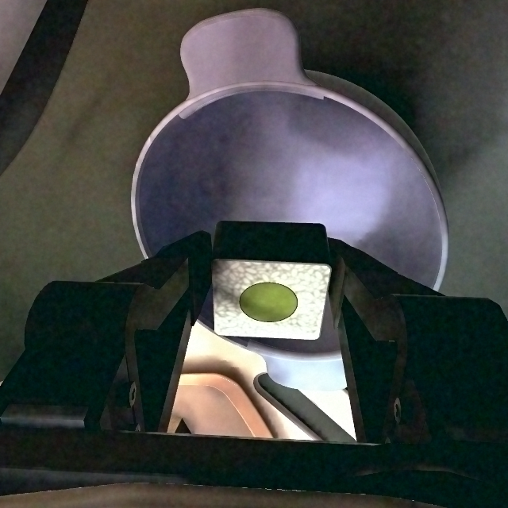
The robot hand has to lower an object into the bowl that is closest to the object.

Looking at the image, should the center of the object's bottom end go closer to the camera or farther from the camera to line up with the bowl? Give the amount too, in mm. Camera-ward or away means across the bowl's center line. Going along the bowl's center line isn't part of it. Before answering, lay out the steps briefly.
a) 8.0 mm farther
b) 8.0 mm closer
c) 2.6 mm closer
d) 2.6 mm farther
Leading end at (269, 259), bowl at (276, 244)
Gap along the axis ≈ 6.6 mm
Pushed straight in, it lands at (274, 250)
Its miss has a component of 5.7 px farther from the camera
Scale that way ≈ 2.17 px/mm
Offset = 5.7 / 2.17 = 2.6 mm
Answer: c

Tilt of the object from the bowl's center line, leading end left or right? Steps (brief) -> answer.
Leading end at (269, 259)
20 mm back along its center line: (269, 300)
If it were straight, that would be at (253, 293)
The difference has a component of 17.0 px right
At about 3.03 px/mm, that's 17.0 / 3.03 = 5.6 mm
Its tail end leans asin(5.6 / 20) = 16° that way, so its leading end points left
Answer: left
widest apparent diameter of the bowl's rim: 316 px
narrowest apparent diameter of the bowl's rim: 259 px
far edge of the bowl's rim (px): (231, 339)
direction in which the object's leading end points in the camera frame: [0.04, -0.66, 0.75]
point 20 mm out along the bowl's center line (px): (261, 276)
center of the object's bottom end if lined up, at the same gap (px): (271, 254)
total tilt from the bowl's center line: 16°
